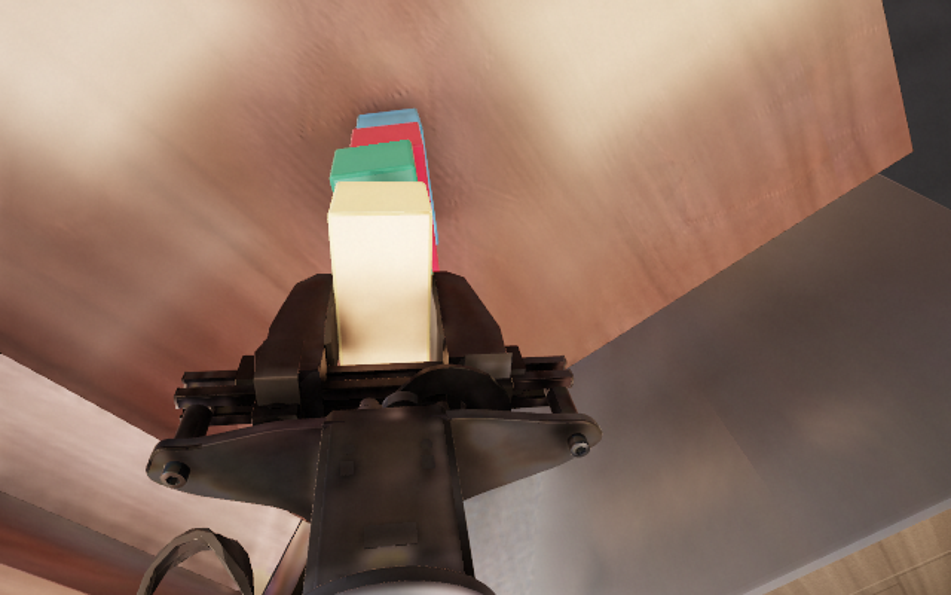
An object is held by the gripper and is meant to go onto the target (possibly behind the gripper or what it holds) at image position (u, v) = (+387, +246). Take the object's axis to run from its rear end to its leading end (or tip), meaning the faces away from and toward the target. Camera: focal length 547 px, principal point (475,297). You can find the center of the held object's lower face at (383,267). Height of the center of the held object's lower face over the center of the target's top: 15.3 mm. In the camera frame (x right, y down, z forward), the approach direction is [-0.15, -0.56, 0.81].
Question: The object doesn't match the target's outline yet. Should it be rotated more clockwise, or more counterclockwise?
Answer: It should be rotated more counterclockwise.
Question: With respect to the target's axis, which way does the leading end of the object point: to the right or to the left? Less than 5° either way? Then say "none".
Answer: none
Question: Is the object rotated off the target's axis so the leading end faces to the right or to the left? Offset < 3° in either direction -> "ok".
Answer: ok
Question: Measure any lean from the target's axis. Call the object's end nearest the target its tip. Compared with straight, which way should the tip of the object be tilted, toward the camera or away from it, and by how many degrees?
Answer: Toward the camera, 5.5°
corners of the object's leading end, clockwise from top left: (335,180), (425,181), (423,339), (346,342)
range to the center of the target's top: 20.6 cm
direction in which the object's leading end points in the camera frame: [-0.16, -0.48, 0.86]
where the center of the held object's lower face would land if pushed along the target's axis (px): (383,245)
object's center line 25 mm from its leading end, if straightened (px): (384,308)
